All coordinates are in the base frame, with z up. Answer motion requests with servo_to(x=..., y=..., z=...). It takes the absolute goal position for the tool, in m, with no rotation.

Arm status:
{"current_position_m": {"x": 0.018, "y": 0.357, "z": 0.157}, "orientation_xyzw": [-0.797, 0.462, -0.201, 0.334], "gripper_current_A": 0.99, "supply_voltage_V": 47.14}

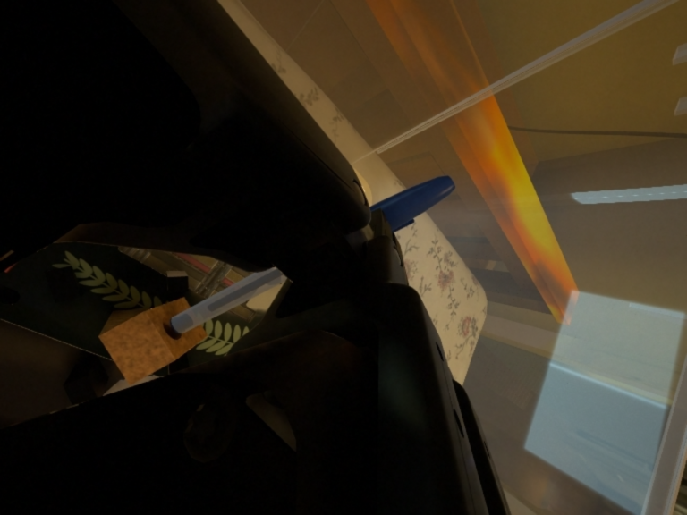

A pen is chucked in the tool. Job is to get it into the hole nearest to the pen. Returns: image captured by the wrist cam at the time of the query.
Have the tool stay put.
servo_to(x=0.018, y=0.357, z=0.157)
